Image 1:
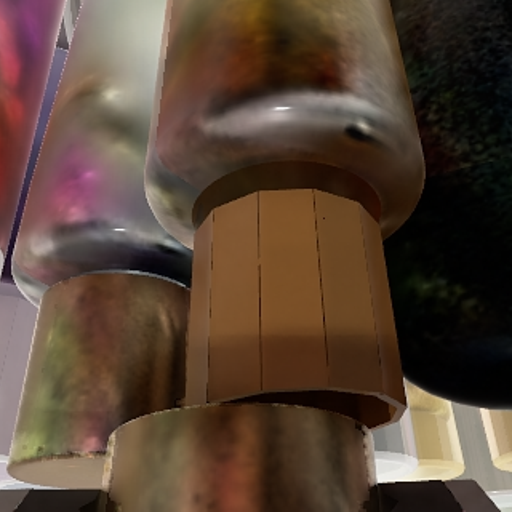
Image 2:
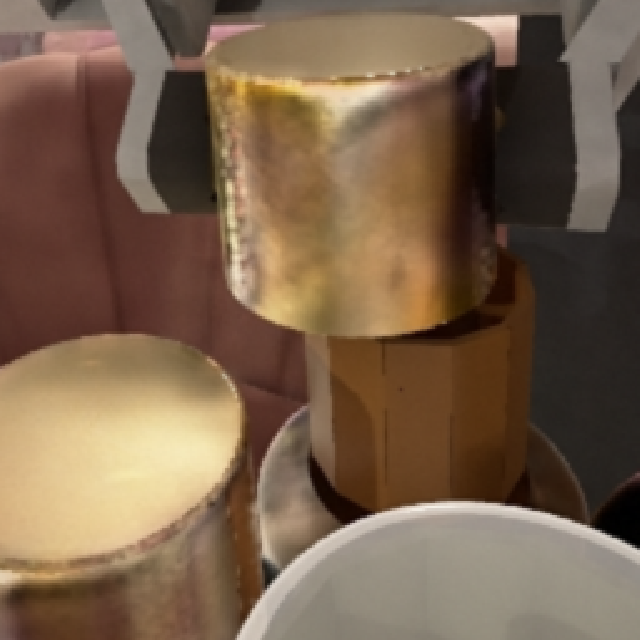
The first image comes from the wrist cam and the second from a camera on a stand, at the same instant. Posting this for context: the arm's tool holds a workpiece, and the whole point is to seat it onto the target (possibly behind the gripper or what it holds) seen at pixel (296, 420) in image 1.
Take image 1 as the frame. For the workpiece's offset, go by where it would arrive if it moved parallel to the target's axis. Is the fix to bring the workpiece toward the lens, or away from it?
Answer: Toward the lens, 1.6 mm.
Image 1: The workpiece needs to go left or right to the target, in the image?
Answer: Right
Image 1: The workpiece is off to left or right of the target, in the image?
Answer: Left
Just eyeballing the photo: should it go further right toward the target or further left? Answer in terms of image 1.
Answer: It should go further right.
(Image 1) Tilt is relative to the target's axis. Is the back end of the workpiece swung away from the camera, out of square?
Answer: No
